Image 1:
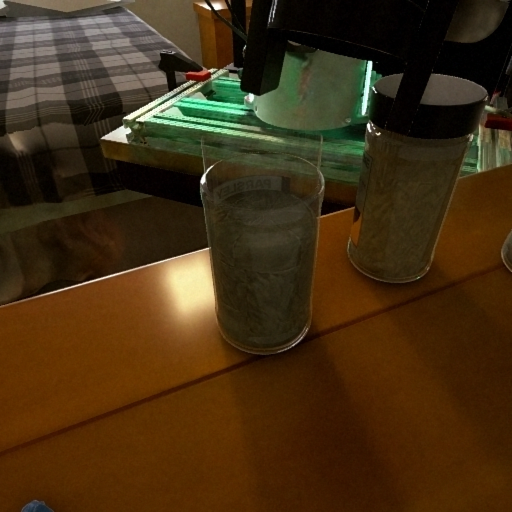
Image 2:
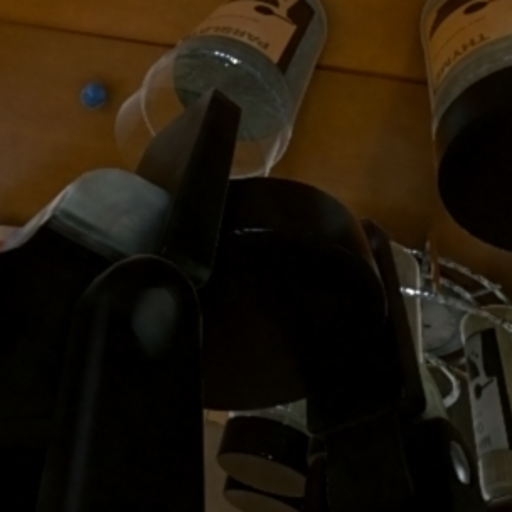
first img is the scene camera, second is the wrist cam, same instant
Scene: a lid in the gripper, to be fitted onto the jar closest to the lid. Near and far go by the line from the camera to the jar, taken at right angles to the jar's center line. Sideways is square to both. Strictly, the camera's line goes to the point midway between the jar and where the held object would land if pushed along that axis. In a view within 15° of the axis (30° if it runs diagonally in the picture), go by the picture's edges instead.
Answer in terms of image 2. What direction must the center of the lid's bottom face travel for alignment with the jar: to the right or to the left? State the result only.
Left

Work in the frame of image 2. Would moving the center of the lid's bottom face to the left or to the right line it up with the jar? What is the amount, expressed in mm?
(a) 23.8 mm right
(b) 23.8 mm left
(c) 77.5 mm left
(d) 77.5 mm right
b

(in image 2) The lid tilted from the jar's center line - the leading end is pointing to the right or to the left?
Left

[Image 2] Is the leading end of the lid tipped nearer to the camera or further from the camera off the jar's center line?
Further

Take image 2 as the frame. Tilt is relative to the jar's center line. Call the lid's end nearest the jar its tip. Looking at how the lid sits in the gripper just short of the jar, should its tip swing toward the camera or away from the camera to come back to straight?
Its tip should swing 14° toward the camera.

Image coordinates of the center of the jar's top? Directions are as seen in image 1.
x=262, y=176

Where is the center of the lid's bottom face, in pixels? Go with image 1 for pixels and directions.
x=337, y=48

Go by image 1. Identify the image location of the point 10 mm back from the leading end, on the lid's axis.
x=348, y=10

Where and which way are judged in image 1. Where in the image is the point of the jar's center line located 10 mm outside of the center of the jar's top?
x=261, y=149

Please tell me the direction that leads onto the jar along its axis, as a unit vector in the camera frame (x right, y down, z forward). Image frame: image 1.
[0.02, 0.77, 0.63]

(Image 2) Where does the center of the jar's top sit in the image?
x=211, y=122

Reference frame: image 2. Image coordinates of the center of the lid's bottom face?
x=254, y=271

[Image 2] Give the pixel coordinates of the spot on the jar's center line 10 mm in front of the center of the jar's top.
x=196, y=145

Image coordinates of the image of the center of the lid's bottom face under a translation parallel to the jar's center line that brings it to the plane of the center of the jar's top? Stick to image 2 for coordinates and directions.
x=297, y=144

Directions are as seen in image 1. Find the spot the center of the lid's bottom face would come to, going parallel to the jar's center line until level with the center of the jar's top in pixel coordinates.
x=326, y=165

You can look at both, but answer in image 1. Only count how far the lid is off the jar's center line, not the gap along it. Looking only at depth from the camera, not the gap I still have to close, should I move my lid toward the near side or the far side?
Toward the near side.

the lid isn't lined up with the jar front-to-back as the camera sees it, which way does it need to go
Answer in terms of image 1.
forward, toward the camera

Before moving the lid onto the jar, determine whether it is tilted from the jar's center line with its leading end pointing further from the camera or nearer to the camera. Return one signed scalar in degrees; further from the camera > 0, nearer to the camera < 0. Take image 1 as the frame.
-16
